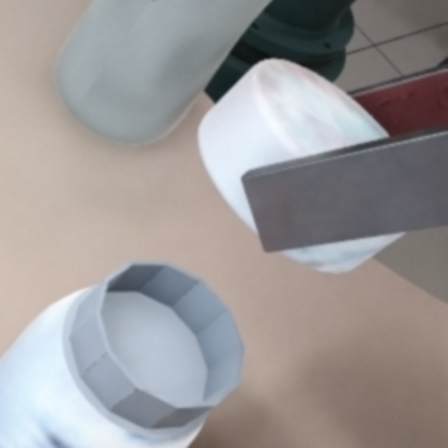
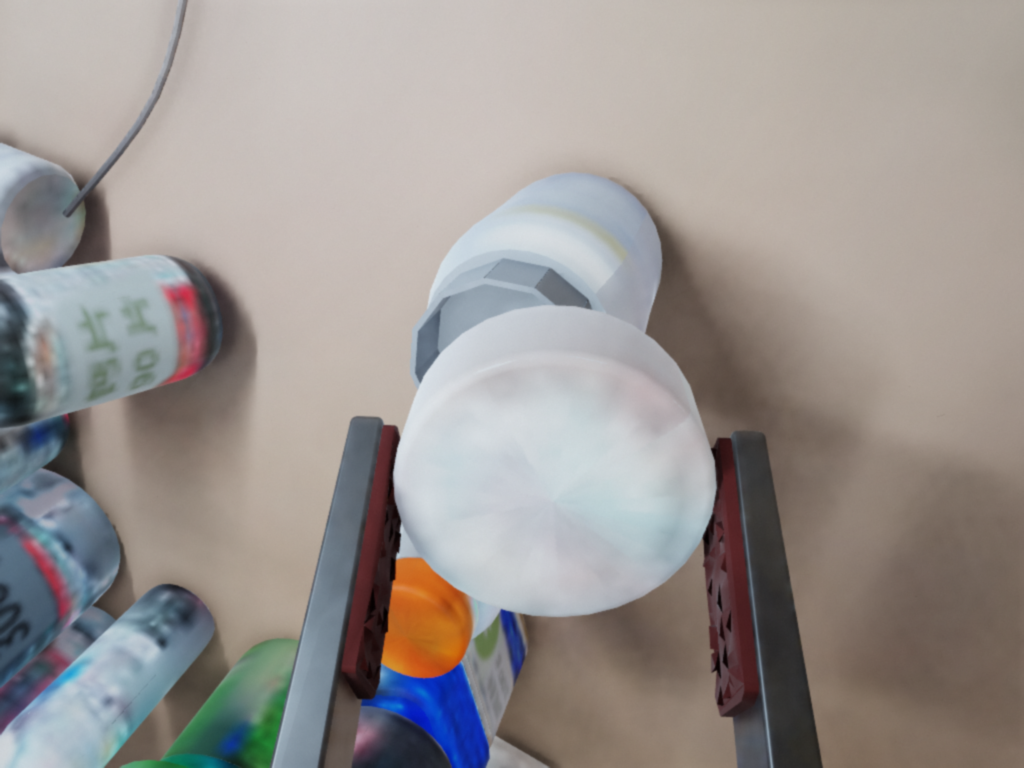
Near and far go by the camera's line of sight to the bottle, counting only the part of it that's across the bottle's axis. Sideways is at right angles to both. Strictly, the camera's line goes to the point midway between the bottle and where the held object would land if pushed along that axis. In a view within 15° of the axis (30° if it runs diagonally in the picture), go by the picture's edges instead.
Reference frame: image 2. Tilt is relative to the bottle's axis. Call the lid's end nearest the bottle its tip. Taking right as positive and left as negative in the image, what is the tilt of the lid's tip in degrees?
-12°
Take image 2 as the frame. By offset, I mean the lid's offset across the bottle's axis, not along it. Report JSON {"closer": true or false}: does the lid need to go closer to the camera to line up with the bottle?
{"closer": false}
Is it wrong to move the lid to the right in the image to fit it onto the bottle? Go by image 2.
Yes
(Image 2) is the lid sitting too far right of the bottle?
yes
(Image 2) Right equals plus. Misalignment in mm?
16 mm
